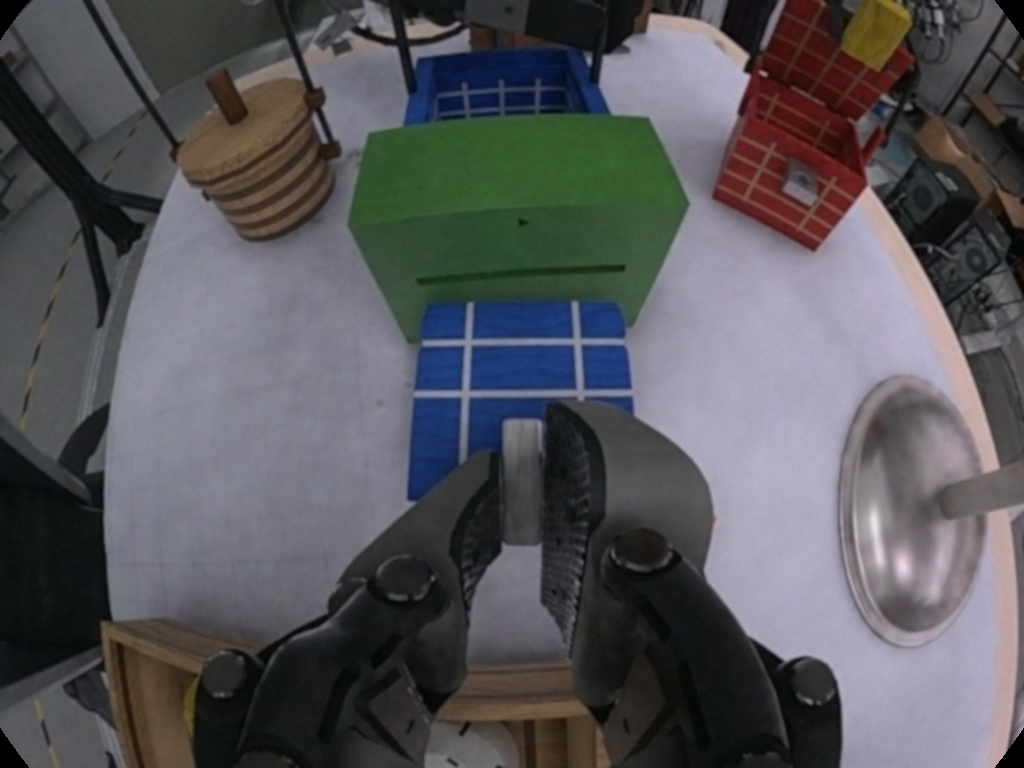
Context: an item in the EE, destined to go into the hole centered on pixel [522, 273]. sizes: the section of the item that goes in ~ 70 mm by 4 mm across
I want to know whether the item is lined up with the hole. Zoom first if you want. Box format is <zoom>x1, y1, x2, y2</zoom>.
<zoom>330, 140, 750, 560</zoom>
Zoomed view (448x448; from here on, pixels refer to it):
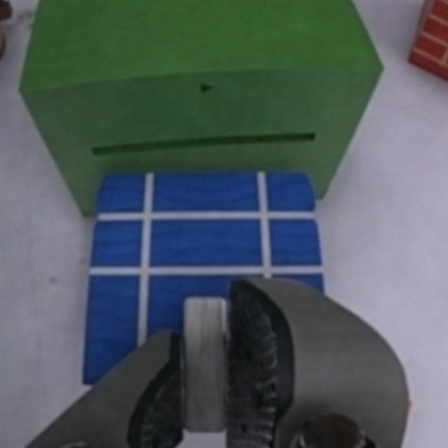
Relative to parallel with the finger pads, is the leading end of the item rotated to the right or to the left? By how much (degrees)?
0°
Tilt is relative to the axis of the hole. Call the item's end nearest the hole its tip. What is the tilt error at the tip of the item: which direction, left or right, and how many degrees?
Right, 5°
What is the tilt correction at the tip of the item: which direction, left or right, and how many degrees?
Left, 5°
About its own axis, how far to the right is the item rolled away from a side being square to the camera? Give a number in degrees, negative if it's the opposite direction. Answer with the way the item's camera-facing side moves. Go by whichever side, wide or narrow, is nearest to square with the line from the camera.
0
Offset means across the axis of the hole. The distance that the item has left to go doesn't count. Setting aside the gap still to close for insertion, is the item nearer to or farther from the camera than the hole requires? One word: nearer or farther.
farther
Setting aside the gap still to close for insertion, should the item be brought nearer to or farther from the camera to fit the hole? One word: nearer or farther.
nearer
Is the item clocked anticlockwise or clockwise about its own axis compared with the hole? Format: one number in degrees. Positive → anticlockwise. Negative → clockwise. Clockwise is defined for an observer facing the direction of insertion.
1
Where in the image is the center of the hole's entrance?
(205, 142)
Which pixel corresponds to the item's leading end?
(205, 174)
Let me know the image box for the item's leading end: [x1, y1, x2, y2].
[103, 172, 307, 180]
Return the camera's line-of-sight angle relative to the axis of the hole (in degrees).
54°
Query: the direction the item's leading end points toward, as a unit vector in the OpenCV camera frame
[0.01, -0.93, 0.36]
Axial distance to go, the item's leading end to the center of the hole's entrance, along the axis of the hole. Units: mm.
5.0 mm
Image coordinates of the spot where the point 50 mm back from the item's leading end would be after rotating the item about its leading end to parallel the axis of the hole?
(220, 325)
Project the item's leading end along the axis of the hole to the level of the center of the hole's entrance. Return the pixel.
(204, 162)
